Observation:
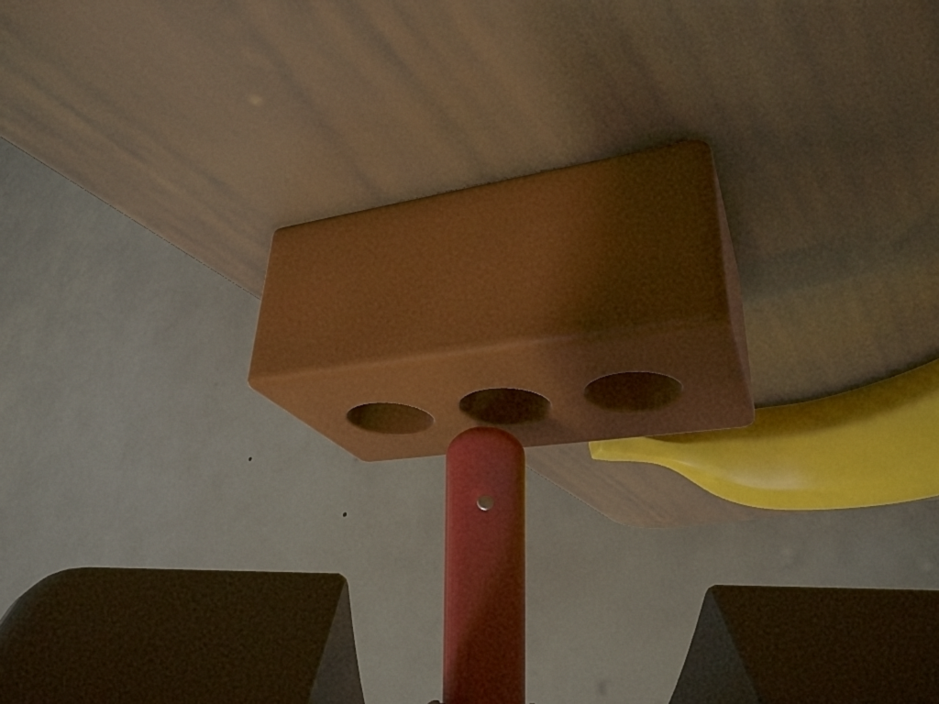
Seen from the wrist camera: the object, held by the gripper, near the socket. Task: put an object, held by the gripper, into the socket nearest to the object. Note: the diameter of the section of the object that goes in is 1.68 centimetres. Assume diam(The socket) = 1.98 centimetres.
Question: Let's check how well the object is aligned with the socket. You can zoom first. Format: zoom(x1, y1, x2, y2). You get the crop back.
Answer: zoom(290, 270, 710, 690)
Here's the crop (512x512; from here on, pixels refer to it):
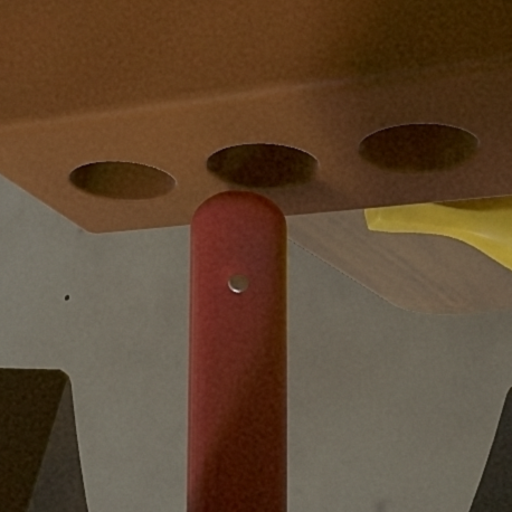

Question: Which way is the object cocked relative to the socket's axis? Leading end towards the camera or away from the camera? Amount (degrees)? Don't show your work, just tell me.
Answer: 5° away

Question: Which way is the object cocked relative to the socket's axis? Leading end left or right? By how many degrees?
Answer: 1° left
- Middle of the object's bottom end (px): (239, 197)
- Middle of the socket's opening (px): (262, 166)
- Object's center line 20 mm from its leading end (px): (238, 306)
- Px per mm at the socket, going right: 5.6
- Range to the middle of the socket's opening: 18.4 cm
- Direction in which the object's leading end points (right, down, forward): [0.02, -0.86, 0.52]
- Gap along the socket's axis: 6 mm
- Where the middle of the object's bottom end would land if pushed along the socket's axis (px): (239, 166)
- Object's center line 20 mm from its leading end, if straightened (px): (236, 310)
